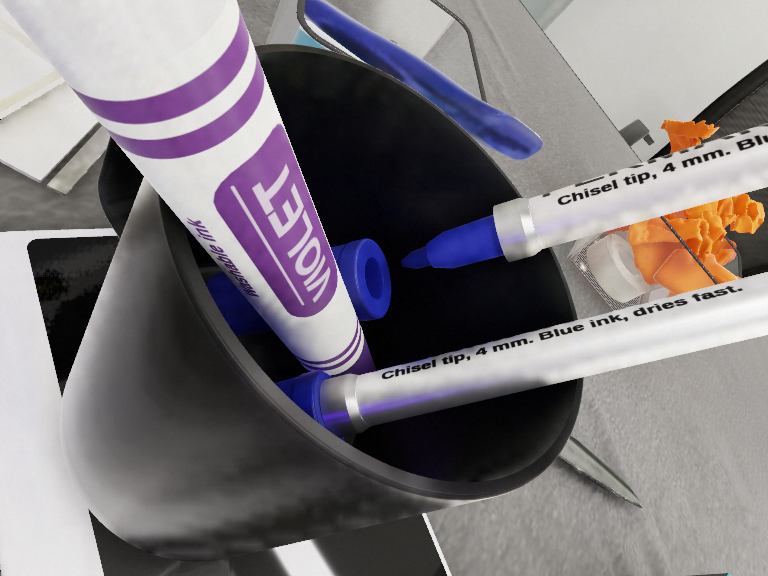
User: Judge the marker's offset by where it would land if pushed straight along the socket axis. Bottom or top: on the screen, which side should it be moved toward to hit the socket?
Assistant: bottom
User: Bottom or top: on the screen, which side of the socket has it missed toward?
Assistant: top
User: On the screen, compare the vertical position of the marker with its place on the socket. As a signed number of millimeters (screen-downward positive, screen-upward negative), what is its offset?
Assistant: -2.2 mm
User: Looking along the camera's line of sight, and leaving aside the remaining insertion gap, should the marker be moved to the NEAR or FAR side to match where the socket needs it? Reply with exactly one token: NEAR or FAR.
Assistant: FAR
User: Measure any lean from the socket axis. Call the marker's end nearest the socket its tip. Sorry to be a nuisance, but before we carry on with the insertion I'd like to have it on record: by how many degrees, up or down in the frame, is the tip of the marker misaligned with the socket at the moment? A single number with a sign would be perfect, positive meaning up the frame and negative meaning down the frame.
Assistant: -5.7°
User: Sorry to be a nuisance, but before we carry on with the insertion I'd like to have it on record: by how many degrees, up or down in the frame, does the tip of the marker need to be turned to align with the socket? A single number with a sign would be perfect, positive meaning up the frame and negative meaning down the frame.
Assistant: +5.7°
